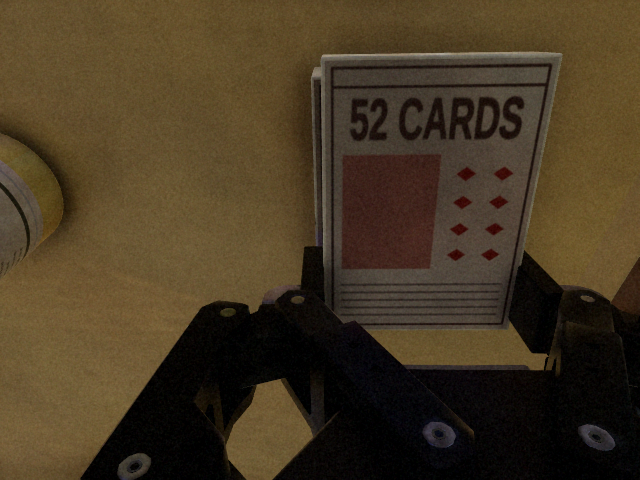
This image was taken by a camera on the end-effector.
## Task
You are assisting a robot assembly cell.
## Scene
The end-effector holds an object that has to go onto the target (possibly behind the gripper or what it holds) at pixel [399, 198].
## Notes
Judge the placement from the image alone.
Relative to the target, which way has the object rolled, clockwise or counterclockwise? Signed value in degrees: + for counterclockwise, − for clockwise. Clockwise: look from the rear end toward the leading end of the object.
0
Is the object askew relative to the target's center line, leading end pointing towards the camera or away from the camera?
away
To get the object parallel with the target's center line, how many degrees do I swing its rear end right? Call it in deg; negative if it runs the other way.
-4
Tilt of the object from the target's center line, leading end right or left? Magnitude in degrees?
left, 4°
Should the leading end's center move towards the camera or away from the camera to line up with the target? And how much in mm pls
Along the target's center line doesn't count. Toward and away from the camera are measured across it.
away, 6.5 mm
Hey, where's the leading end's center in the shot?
[416, 193]
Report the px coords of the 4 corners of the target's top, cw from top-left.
[309, 75], [510, 72], [468, 293], [316, 291]
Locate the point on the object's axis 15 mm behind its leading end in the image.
[425, 208]
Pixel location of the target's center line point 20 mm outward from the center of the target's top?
[405, 223]
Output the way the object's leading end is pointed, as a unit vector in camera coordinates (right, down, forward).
[0.01, -0.41, 0.91]
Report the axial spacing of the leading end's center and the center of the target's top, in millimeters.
12.8 mm
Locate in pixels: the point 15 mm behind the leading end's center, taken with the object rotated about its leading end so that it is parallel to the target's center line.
[423, 213]
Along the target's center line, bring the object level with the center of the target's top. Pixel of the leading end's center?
[411, 178]
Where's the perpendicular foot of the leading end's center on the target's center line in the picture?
[402, 214]
